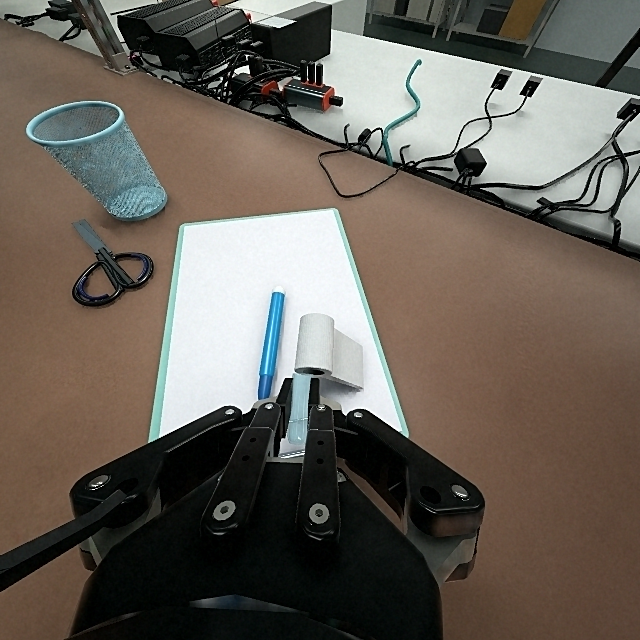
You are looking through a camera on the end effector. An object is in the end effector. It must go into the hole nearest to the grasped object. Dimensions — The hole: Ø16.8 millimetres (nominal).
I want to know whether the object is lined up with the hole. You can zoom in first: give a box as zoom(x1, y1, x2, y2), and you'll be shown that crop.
zoom(230, 360, 350, 480)
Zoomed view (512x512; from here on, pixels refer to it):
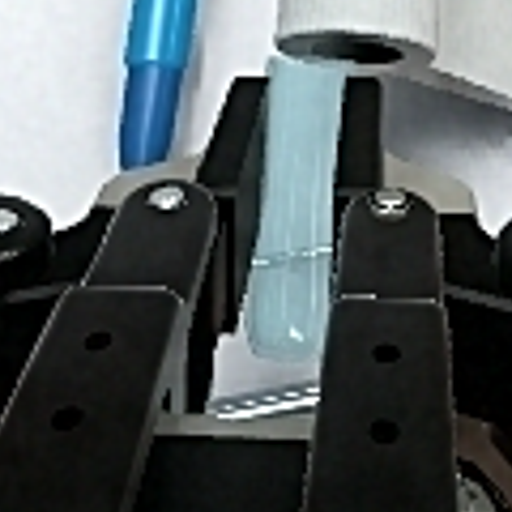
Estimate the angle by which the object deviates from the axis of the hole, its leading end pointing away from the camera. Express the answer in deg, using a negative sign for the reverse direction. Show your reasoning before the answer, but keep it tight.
If it were straight, the object would be seen about 77° from end-on
It's seen about 85° from end-on
Its back end leans 85 - 77 = 8° away from the camera, so its leading end points towards the camera
Answer: -8
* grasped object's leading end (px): (312, 61)
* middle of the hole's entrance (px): (355, 52)
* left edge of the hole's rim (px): (307, 49)
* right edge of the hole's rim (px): (403, 56)
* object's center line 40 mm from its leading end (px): (295, 318)
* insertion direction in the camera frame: [0.06, -0.89, 0.45]
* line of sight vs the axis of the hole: 77°
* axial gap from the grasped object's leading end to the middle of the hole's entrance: 2.0 mm
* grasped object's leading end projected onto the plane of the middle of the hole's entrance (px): (313, 49)
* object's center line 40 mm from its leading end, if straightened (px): (287, 321)
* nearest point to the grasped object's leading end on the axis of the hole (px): (354, 64)
